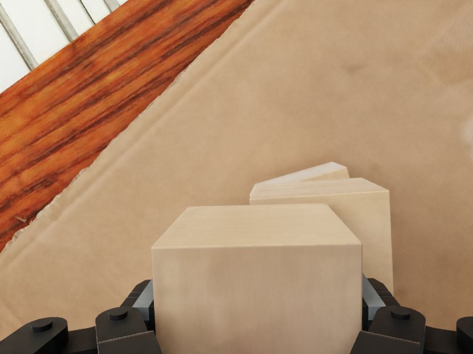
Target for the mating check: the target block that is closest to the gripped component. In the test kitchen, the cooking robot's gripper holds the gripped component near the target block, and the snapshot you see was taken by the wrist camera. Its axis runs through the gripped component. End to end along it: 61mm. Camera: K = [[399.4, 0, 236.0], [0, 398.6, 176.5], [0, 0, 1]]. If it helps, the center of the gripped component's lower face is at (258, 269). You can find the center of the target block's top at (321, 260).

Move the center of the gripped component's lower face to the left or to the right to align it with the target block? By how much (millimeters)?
Right, 28 mm
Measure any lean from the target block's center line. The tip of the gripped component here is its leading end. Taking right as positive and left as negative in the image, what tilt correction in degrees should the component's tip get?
2.9°
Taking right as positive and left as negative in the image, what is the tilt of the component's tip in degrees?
-2.9°
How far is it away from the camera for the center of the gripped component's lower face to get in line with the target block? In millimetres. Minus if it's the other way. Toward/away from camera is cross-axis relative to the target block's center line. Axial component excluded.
-1
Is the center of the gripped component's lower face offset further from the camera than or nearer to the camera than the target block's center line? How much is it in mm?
Further, 1 mm
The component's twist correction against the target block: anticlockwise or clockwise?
The twist correction is anticlockwise.
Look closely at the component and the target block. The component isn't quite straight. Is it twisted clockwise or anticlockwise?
clockwise
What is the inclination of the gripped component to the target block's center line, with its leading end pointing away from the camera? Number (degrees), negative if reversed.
-1.7
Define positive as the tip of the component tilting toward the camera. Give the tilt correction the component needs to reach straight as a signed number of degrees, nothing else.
-1.7
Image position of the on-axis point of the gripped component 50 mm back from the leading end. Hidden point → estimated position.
(258, 324)
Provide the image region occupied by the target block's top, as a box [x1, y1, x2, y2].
[248, 189, 396, 327]
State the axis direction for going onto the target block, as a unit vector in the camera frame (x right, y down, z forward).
[0.11, -0.09, 0.99]
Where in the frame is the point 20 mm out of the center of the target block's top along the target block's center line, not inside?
(327, 275)
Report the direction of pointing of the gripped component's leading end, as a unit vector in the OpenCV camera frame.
[0.05, -0.12, 0.99]
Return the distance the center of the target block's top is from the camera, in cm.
18.3 cm
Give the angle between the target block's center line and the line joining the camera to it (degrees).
17.8°
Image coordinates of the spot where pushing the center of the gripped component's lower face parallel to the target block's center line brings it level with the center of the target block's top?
(258, 266)
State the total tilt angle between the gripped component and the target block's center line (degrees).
3.4°
